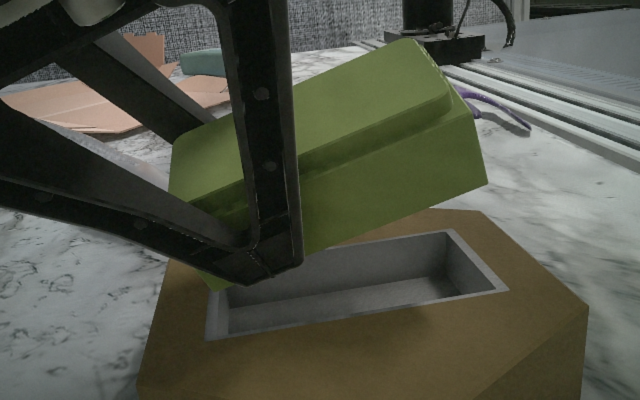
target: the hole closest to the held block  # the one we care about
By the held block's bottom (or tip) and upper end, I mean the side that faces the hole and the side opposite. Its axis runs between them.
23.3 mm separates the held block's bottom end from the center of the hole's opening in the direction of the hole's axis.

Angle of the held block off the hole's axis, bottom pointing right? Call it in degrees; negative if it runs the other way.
16
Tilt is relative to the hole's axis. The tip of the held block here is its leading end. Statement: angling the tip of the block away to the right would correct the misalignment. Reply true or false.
false
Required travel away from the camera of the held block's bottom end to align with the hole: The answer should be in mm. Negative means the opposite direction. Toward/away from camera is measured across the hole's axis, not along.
2.2
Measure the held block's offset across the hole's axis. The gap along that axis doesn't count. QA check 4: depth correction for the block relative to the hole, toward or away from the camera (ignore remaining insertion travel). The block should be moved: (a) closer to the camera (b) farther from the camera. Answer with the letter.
b
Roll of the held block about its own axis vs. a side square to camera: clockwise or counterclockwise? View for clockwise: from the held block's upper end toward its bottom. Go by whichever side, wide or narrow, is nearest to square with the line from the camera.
clockwise
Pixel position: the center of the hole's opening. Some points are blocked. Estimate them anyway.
(346, 276)
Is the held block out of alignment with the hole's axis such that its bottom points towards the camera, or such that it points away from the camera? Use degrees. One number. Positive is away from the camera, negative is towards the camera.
20
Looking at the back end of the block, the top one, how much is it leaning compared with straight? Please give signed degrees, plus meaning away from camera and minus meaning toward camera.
-20°
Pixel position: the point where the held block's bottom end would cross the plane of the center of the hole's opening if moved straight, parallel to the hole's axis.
(342, 281)
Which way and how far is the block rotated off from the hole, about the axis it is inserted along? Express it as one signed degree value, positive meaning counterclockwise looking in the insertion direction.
-4°
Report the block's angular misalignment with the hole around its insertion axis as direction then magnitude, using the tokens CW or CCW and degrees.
CW 4
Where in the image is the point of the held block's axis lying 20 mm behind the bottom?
(301, 129)
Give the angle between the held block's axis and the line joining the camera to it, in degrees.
51 degrees
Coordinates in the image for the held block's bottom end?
(334, 194)
